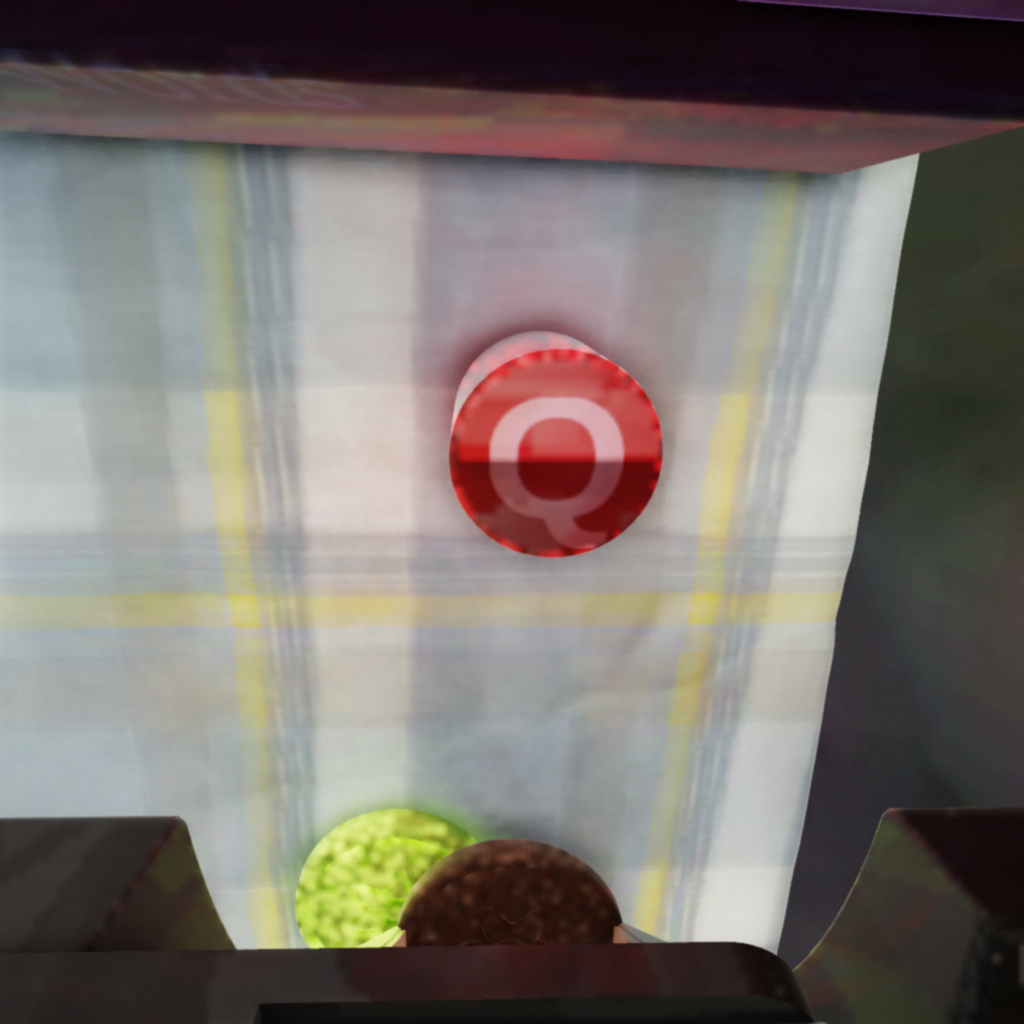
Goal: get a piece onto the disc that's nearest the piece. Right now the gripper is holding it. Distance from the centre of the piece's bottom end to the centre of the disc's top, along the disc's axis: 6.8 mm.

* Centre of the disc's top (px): (393, 912)
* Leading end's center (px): (509, 932)
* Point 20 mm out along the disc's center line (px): (382, 1006)
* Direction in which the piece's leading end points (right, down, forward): [-0.04, -0.11, 0.99]
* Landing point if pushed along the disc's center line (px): (508, 904)

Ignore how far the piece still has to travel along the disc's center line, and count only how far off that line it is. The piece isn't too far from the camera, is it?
No, it isn't.

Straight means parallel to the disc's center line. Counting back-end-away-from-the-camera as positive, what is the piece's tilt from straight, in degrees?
-13 degrees

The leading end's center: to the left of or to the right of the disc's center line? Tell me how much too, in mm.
Right, 25.2 mm

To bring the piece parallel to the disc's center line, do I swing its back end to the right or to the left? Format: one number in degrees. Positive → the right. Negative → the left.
+1
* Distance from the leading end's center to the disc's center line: 25.3 mm
